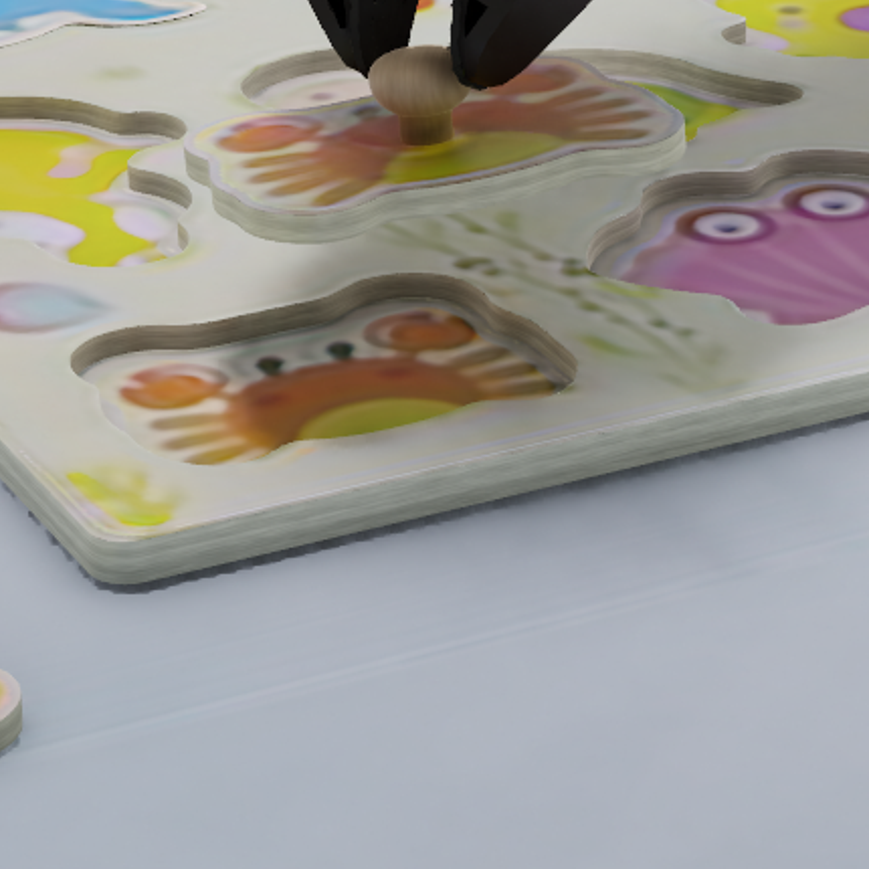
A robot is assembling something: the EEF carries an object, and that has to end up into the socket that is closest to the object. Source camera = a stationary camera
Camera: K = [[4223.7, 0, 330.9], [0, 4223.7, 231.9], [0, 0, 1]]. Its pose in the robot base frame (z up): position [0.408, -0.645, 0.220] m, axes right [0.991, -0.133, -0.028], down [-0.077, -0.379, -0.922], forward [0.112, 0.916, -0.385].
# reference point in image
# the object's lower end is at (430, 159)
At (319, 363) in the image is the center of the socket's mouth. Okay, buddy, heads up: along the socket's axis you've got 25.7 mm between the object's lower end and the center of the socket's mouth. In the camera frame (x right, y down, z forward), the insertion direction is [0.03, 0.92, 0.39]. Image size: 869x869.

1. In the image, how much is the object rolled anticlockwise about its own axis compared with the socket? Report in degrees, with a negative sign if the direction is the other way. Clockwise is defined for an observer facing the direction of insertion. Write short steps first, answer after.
Across its lower end, its midline runs from (209, 206) to (644, 113)
Matched to the socket, that would run from (213, 209) to (639, 110)
So it's rolled about 3° clockwise
So: -3

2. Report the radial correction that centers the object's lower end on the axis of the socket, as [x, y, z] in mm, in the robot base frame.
[-15.2, -2.9, 0.0]

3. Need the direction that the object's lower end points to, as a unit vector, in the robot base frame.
[0.06, -0.06, -1.00]

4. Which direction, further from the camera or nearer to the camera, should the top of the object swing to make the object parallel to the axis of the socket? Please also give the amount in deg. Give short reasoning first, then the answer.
If it were straight, the object would be seen about 68° from end-on
It's seen about 71° from end-on
Its top leans 71 - 68 = 3° further from the camera, so its lower end points nearer to the camera
So: nearer, 3 degrees

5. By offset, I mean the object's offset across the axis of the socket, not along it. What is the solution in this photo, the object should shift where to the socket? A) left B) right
A

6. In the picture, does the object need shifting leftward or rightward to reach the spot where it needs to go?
It needs shifting leftward.

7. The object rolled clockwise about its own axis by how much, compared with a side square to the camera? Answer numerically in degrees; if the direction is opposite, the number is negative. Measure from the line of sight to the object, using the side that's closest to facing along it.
-20

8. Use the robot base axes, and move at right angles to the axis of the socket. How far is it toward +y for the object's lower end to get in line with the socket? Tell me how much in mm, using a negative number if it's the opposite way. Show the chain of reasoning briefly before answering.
Move to the right ≈ -14.7 mm, along [0.99, -0.13, 0.00]
Move further from the camera ≈ -4.9 mm, along [0.13, 0.99, 0.00]
y: -14.7 × -0.13 + -4.9 × 0.99 = -2.9 mm
So: -2.9

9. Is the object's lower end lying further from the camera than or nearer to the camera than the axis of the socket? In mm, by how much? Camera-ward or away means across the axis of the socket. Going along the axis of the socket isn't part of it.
further, 4.9 mm

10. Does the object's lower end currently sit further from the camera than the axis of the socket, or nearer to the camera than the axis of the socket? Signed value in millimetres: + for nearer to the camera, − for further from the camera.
-4.9

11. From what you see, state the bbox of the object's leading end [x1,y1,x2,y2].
[190, 82, 681, 243]

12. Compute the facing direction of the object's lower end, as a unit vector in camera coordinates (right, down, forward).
[0.10, 0.94, 0.33]

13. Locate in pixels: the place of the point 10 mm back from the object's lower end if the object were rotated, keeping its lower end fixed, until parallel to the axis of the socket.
(428, 84)

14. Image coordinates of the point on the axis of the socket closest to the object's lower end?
(313, 176)

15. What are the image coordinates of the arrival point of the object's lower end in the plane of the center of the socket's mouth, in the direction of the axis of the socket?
(434, 344)
